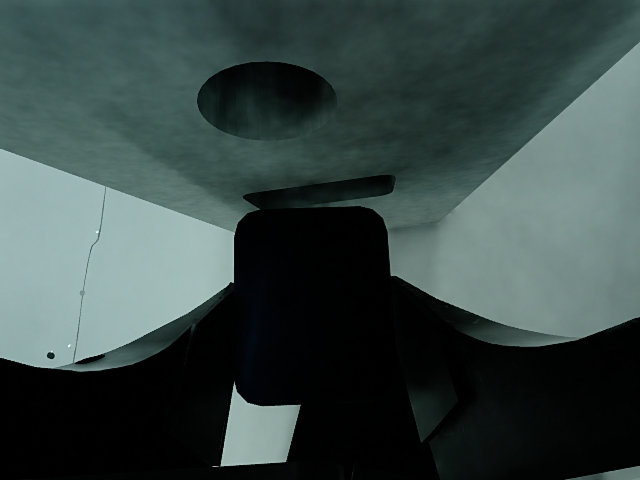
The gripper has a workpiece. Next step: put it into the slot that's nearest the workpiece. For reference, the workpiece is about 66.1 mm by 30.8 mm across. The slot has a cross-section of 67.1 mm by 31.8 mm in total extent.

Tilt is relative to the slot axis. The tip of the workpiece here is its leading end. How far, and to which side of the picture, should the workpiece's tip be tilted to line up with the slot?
3° to the left
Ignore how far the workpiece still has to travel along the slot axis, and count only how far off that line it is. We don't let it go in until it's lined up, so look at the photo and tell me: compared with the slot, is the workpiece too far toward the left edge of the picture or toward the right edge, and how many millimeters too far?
Toward the left edge, 5 mm
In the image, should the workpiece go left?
No
